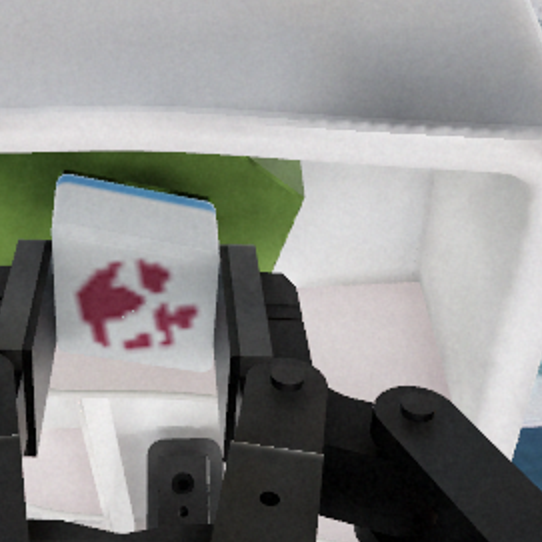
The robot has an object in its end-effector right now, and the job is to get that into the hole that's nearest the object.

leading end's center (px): (136, 245)
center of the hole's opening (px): (135, 236)
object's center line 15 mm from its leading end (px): (136, 293)
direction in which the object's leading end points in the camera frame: [0.00, -0.62, 0.79]
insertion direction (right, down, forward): [0.03, -0.73, 0.68]
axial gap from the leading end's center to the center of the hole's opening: 12.0 mm
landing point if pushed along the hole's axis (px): (137, 203)
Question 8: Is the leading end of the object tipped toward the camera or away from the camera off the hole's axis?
away
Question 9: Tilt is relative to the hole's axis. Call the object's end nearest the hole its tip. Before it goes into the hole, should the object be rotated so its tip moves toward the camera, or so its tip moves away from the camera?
It should be rotated so its tip moves toward the camera.
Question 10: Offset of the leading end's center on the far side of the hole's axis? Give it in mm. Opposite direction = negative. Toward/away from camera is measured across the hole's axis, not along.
-10.0
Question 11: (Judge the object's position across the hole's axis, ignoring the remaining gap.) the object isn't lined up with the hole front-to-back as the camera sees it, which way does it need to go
back, away from the camera
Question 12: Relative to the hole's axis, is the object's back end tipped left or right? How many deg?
right, 1°
